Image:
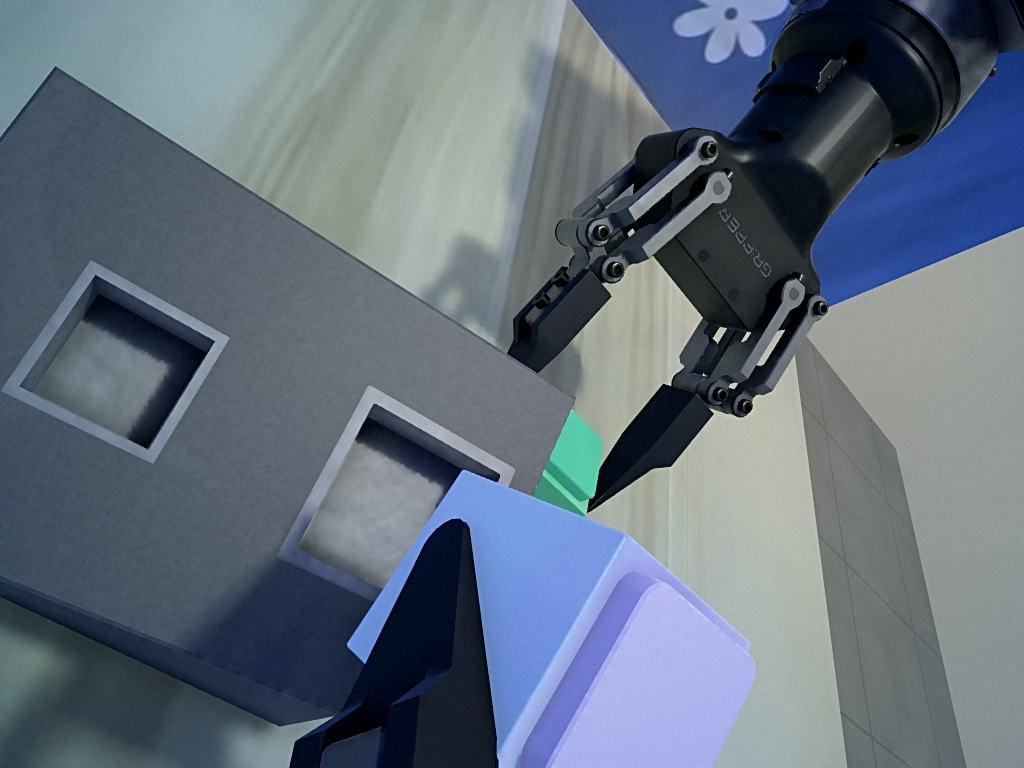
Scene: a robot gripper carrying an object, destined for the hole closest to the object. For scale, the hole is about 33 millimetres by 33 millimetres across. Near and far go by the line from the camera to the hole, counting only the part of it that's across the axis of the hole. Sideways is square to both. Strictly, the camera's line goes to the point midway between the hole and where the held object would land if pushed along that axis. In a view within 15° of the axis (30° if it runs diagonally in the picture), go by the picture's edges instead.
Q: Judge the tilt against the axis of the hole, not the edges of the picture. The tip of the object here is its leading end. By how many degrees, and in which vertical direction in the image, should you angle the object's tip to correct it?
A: 7° down
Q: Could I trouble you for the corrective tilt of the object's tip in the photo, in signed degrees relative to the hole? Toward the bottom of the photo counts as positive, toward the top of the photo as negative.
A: +7°
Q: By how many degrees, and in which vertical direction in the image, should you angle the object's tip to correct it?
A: 7° down
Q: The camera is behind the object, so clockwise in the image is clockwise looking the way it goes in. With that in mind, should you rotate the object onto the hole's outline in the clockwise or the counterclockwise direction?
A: Rotate it in the counterclockwise direction.
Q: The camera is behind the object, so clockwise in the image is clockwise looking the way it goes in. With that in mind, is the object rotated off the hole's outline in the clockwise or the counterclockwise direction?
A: It's rotated off in the clockwise direction.
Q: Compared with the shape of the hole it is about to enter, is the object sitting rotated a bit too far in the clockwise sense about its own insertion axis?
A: Yes
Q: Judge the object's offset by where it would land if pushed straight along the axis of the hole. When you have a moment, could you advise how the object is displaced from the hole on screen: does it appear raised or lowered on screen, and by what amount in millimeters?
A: Lowered, 11.6 mm
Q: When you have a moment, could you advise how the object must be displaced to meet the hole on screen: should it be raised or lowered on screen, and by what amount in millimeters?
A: Raised, 11.6 mm
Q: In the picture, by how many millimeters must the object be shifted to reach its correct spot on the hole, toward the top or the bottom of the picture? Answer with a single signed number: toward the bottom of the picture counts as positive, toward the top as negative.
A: -11.6 mm
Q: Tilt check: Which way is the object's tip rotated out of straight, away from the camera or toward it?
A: The tip is rotated 12° toward the camera.
